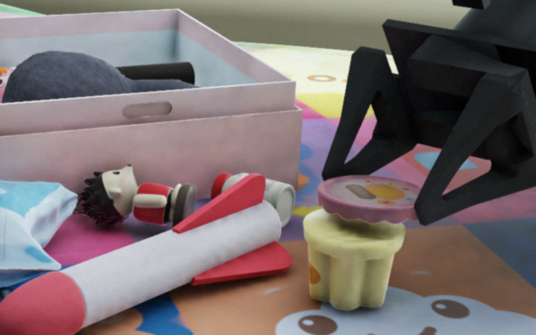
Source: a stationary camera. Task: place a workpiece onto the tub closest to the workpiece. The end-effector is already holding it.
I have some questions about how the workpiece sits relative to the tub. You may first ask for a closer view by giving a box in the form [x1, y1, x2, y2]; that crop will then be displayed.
[230, 75, 490, 335]
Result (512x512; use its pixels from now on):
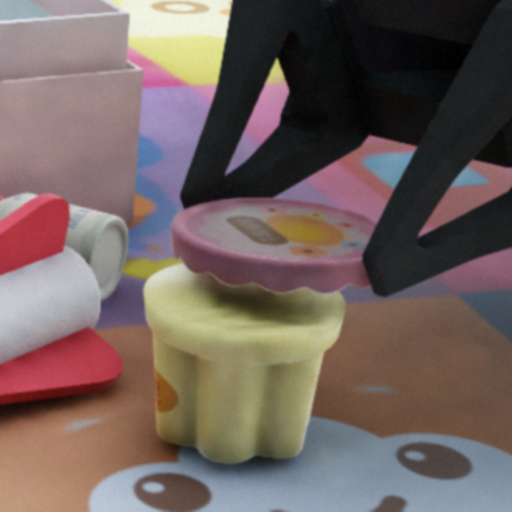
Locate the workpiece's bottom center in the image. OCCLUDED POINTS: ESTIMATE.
(281, 259)
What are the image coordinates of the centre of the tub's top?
(244, 297)
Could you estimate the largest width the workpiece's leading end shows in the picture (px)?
220
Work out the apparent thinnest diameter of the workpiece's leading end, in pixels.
66
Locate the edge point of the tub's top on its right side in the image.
(347, 306)
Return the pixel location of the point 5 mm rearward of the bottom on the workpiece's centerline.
(282, 241)
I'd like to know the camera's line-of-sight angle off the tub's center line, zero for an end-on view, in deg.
68
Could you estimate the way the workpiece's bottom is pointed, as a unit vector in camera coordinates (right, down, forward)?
[-0.05, 0.96, 0.28]
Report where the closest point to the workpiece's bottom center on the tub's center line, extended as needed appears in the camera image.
(246, 273)
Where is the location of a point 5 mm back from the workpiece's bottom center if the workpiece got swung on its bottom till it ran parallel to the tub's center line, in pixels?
(282, 241)
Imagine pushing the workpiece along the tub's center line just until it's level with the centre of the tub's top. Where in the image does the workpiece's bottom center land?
(278, 282)
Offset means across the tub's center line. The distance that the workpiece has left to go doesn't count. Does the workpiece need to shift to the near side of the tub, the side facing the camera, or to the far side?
near
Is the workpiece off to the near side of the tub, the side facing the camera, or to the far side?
far
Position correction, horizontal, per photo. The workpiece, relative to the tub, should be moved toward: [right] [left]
Left
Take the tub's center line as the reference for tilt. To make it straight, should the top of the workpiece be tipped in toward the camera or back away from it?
It should be tipped 4 degrees in toward the camera.
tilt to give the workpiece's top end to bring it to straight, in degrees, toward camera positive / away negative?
+4°
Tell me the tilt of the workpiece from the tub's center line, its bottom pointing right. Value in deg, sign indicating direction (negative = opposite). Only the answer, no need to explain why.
+1
